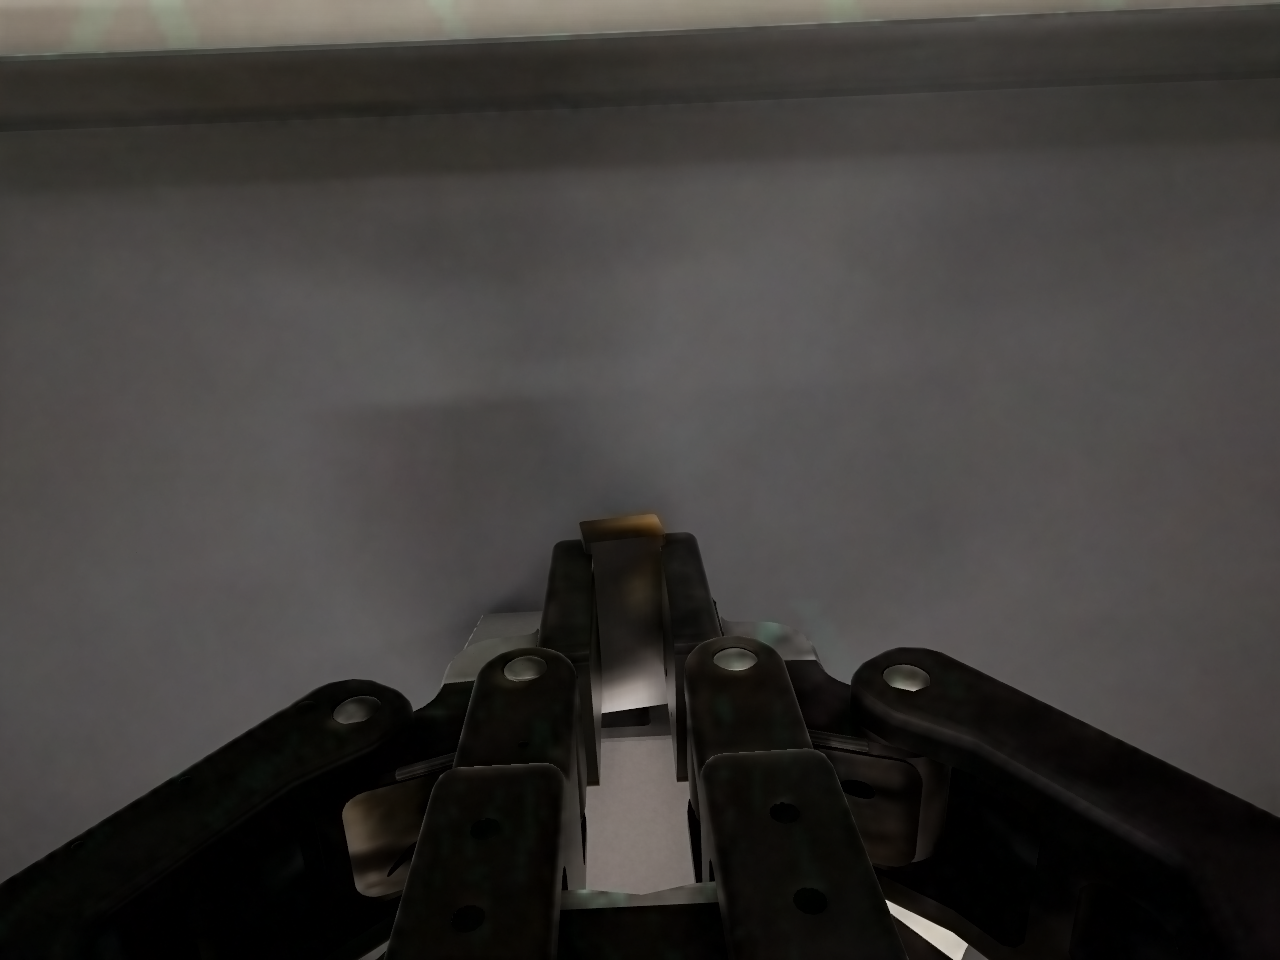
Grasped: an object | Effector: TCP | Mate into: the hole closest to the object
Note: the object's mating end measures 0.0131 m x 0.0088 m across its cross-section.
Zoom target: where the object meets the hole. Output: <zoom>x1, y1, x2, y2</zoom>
<zoom>460, 470, 770, 780</zoom>
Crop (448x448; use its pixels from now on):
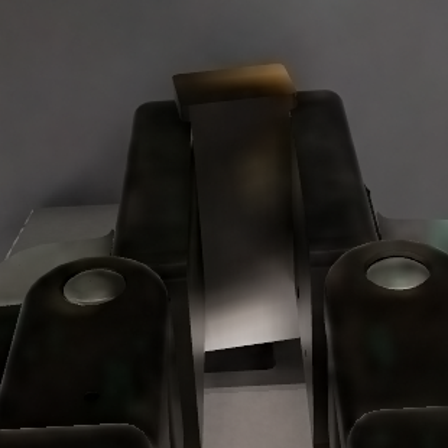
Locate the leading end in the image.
[245, 323]
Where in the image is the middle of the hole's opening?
[213, 352]
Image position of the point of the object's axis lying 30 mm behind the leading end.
[234, 98]
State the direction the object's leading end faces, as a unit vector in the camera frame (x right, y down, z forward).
[0.04, 0.94, 0.35]
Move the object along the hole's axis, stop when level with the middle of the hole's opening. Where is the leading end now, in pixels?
[247, 360]
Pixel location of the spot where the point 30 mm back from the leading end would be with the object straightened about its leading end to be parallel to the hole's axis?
[232, 82]
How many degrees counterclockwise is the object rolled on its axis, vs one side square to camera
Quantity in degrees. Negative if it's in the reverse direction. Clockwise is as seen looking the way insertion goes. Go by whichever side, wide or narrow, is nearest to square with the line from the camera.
+8
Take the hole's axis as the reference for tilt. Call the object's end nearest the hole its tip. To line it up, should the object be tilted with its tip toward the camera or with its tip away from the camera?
Tilt it 11° with its tip toward the camera.
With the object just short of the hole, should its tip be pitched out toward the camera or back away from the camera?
Out toward the camera
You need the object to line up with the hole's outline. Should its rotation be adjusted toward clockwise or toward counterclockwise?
It should be adjusted toward clockwise.
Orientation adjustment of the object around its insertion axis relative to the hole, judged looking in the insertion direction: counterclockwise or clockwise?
clockwise
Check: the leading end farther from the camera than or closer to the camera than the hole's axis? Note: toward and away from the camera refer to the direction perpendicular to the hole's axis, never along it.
closer
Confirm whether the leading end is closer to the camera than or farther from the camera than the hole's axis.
closer
